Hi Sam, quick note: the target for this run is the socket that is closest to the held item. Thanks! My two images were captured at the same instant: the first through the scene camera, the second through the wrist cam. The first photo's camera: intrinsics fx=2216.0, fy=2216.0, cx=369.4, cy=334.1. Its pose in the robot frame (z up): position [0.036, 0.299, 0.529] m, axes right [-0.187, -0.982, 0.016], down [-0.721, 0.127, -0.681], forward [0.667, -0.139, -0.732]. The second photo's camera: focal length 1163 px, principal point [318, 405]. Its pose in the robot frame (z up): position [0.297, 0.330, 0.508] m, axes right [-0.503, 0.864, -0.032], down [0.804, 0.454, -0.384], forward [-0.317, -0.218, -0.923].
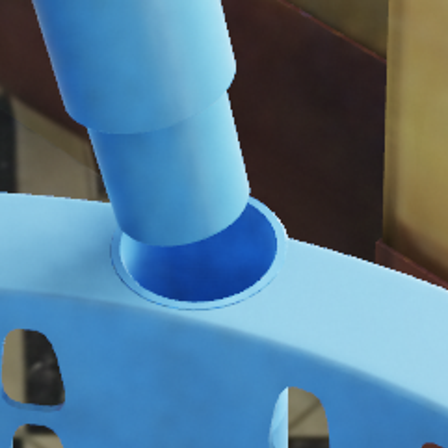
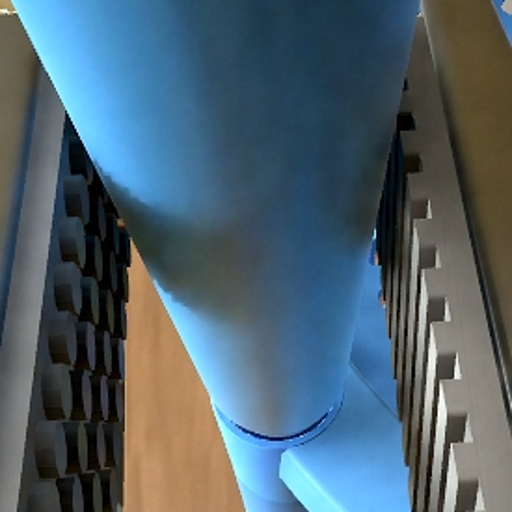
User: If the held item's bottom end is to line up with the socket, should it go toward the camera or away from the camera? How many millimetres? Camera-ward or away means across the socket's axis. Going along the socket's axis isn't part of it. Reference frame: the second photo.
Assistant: away, 2.3 mm
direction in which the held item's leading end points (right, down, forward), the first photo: [0.17, 0.77, 0.61]
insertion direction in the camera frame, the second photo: [0.03, 0.38, 0.92]
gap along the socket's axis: 5.4 mm
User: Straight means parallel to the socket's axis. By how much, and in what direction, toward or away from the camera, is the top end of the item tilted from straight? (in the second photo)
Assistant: 14° toward the camera
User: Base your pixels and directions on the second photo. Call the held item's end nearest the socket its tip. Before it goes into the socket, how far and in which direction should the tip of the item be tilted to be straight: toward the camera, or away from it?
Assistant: 14° toward the camera
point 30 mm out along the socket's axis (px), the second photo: [264, 302]
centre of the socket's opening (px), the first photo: [198, 245]
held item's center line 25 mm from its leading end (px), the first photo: [137, 37]
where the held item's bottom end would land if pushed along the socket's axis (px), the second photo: [279, 398]
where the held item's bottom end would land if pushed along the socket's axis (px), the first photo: [185, 237]
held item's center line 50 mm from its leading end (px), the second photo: [268, 312]
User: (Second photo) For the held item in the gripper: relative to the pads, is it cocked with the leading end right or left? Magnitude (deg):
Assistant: 0°
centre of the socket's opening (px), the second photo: [277, 385]
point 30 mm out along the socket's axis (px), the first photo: [188, 64]
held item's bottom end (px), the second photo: [277, 385]
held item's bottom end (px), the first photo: [183, 206]
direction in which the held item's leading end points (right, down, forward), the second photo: [-0.01, 0.16, 0.99]
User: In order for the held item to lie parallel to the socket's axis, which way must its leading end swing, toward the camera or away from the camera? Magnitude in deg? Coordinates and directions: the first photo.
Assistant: away, 10°
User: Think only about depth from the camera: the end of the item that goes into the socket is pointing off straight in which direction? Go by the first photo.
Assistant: Toward the camera
